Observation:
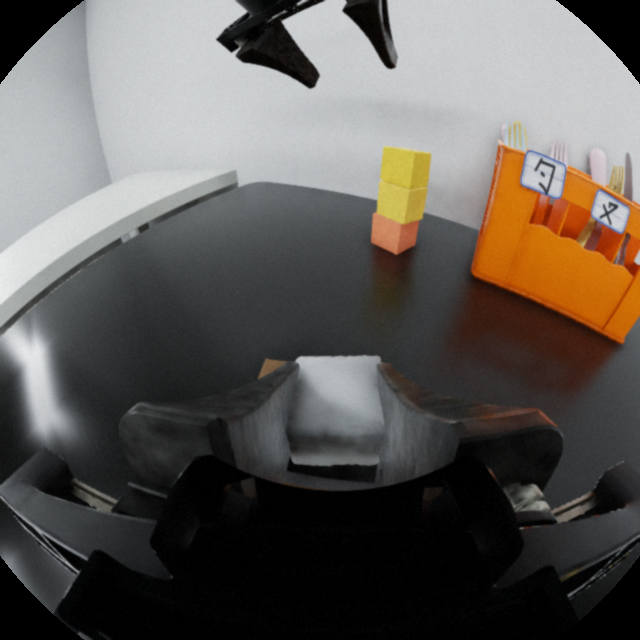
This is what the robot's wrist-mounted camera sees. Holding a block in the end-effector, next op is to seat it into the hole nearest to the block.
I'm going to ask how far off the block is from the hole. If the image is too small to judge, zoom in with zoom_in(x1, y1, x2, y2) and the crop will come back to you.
zoom_in(260, 340, 440, 520)
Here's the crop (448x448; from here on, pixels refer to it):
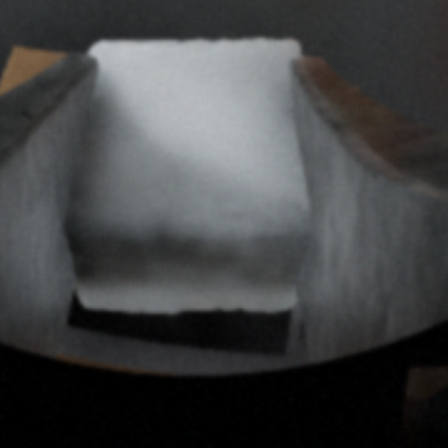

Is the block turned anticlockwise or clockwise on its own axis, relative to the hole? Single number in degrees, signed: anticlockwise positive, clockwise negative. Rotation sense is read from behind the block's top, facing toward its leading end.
8

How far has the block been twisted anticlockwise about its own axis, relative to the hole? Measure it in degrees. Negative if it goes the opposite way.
8

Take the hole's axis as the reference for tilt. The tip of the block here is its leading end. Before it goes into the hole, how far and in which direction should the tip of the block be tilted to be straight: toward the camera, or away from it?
6° away from the camera

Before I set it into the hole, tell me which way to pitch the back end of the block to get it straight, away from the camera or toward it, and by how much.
Toward the camera by 6°

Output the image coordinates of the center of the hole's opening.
(189, 231)

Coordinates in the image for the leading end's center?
(188, 221)

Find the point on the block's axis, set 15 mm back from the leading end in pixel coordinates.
(189, 172)

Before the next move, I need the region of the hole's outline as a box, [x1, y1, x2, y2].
[44, 116, 314, 359]

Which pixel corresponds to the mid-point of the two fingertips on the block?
(191, 104)

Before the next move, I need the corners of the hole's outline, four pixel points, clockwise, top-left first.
(99, 116), (314, 143), (298, 359), (44, 321)

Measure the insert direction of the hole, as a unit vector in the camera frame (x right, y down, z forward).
[0.03, 0.72, 0.69]

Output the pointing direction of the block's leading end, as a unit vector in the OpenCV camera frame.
[0.04, 0.79, 0.61]

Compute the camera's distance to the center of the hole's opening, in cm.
11.6 cm

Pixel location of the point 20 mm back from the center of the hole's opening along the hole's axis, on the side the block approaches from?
(192, 177)

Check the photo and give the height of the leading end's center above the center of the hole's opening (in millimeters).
2

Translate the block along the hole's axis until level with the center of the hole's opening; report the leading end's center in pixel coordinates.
(188, 226)

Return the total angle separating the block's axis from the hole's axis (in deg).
6
